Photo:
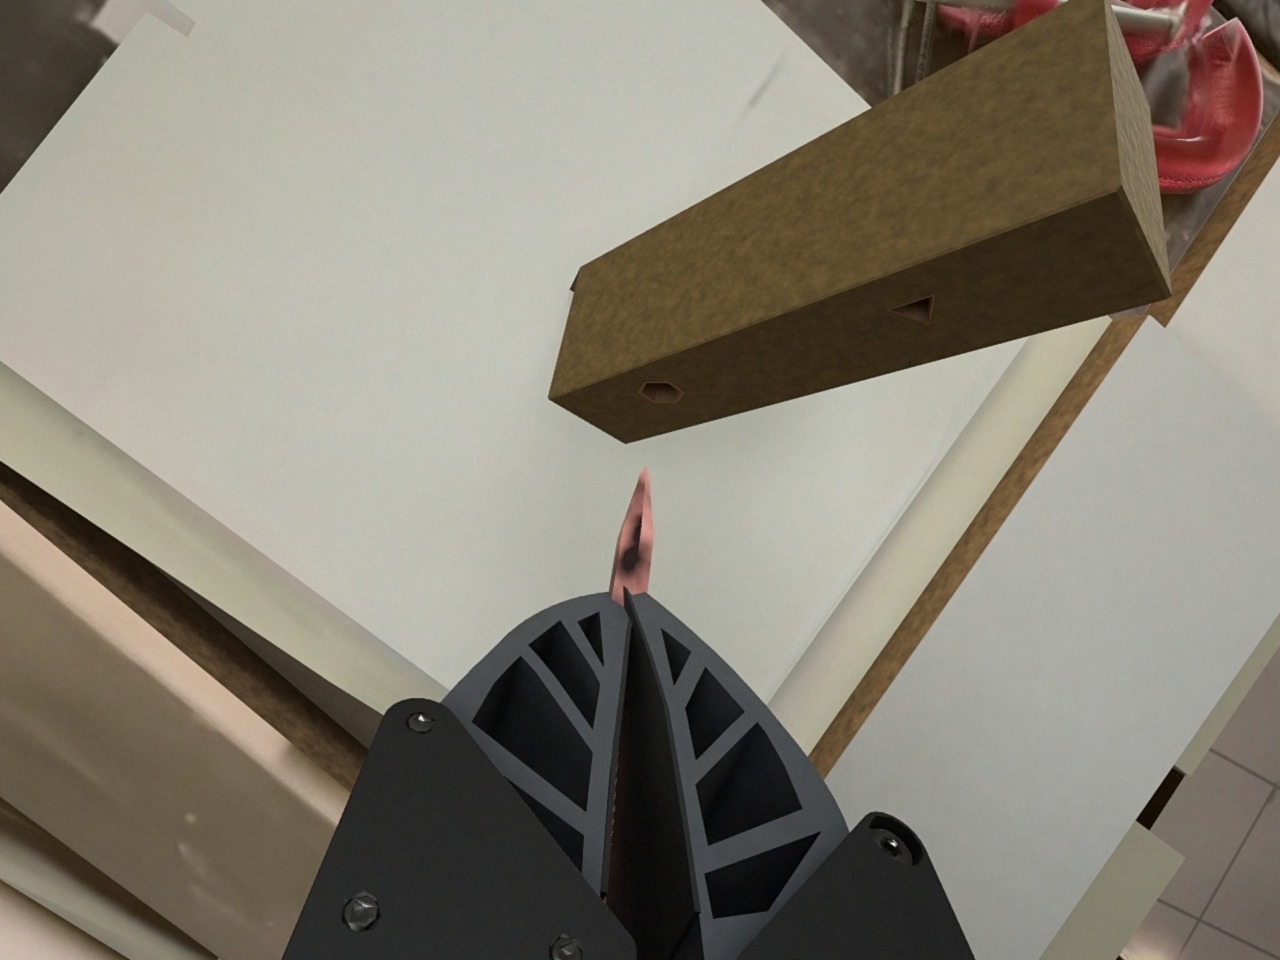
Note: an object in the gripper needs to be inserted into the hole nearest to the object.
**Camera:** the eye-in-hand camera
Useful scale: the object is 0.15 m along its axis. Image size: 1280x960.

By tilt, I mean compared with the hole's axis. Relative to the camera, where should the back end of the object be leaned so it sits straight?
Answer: Away from the camera
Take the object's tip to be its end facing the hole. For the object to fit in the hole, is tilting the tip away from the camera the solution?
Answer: No
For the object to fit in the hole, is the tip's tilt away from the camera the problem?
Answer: Yes
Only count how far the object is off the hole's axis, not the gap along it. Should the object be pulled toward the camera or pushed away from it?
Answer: pushed
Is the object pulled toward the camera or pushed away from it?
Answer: pulled
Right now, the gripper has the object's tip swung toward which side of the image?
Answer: Left
